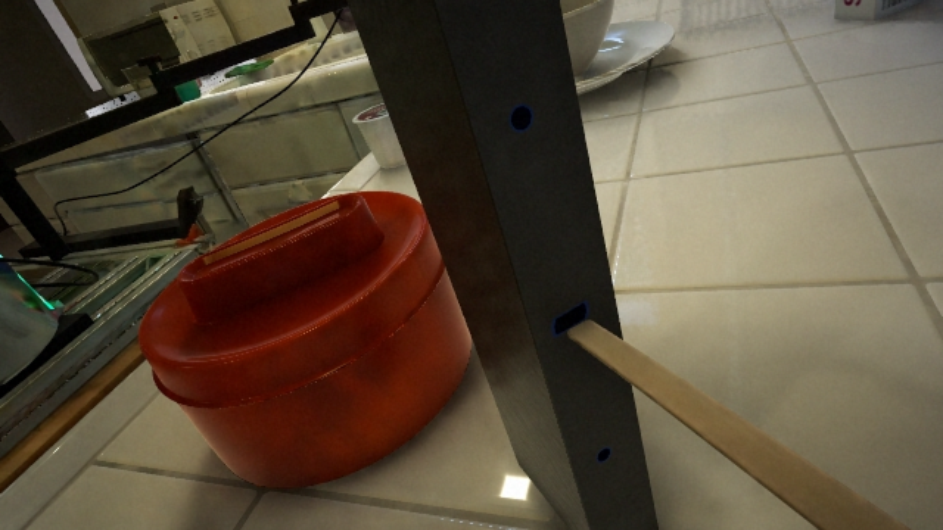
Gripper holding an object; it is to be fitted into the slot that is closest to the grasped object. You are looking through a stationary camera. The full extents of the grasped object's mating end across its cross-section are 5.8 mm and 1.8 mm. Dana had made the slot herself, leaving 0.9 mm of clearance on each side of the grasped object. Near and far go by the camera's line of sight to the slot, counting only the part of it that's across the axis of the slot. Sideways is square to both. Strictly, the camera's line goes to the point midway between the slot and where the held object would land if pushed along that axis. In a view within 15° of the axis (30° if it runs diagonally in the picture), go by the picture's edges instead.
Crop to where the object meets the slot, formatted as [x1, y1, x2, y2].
[500, 240, 680, 420]
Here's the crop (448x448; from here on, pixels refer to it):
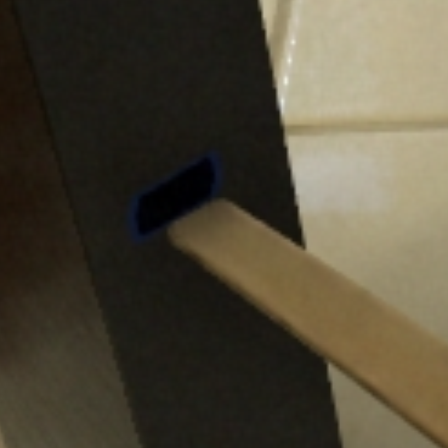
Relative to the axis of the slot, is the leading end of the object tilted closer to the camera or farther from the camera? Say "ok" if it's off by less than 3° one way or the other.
Farther
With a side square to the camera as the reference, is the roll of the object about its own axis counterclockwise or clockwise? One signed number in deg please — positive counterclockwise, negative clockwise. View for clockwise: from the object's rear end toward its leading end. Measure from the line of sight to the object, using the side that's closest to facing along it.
-26.9
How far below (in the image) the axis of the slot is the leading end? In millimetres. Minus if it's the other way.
0.4
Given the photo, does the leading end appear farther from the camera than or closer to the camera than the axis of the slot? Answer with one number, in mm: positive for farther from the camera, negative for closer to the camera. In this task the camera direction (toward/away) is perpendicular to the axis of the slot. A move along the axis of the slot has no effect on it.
-0.1
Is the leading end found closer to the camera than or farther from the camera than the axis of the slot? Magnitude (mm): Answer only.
Closer, 0.1 mm
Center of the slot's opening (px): [175, 197]
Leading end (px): [195, 218]
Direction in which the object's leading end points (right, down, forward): [-0.27, -0.25, 0.93]
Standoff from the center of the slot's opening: 3.1 mm
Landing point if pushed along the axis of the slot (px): [171, 200]
